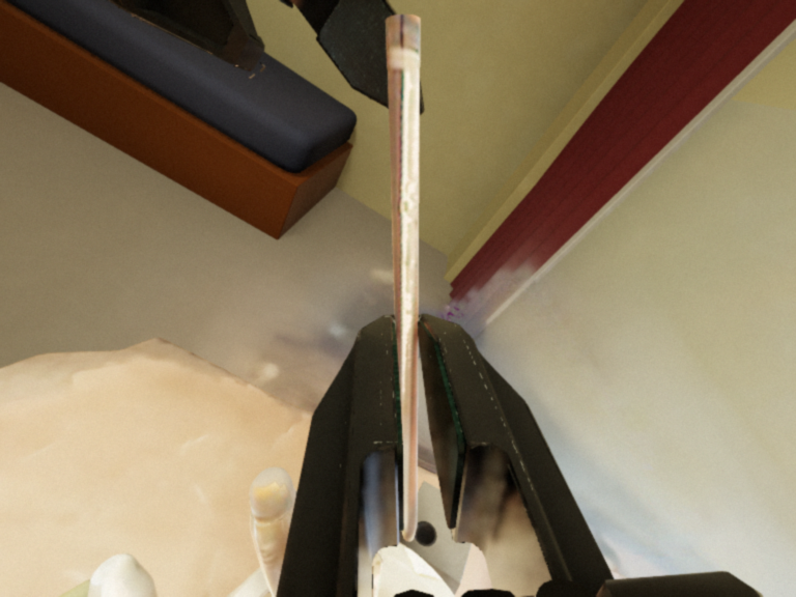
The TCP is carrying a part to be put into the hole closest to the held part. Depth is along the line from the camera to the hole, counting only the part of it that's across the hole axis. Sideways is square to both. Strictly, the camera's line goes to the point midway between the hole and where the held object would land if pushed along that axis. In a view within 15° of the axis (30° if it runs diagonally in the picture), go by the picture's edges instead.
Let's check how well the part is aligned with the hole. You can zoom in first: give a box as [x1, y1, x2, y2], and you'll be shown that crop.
[360, 480, 470, 590]
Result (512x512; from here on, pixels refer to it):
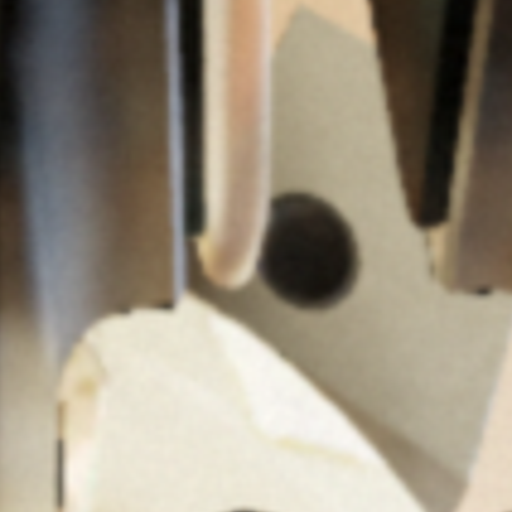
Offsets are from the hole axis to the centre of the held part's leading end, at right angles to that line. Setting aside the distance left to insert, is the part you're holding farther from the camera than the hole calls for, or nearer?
Nearer
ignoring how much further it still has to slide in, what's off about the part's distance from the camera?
it's too close
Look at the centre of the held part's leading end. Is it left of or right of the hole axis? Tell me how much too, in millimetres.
left, 6.0 mm
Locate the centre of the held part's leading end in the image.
[229, 259]
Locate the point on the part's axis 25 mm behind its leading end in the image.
[227, 73]
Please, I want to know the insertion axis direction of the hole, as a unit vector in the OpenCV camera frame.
[-0.18, 0.89, 0.43]
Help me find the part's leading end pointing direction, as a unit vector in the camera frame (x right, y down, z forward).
[0.02, 0.91, 0.42]
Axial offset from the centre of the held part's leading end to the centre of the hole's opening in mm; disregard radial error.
2.4 mm
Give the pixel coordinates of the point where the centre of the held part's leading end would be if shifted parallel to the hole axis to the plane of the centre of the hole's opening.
[224, 274]
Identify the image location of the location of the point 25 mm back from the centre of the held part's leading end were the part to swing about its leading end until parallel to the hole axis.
[287, 81]
